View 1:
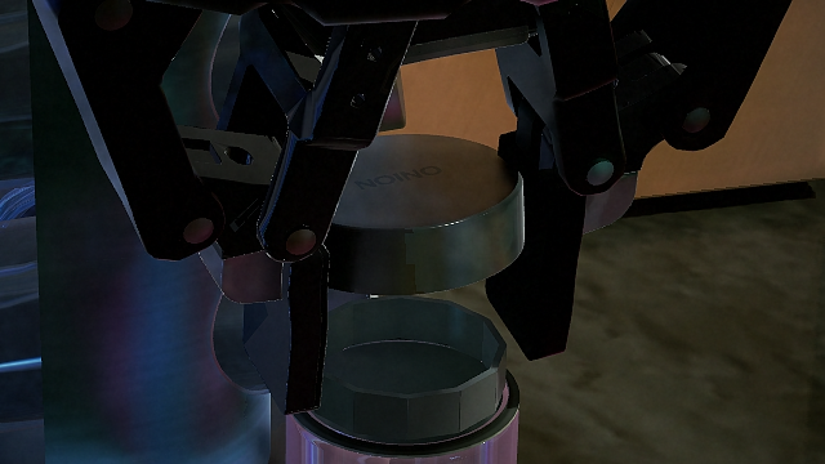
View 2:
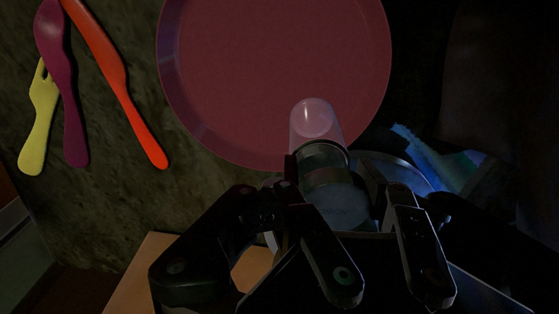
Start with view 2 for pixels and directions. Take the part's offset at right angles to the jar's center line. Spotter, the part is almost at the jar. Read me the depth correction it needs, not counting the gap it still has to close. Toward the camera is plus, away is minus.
-3 mm

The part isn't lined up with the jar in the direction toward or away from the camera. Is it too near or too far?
Too near

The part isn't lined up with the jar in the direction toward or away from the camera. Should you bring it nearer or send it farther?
Farther

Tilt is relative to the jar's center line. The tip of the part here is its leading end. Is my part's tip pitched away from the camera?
No.

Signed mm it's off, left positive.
-3 mm

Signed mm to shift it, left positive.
3 mm
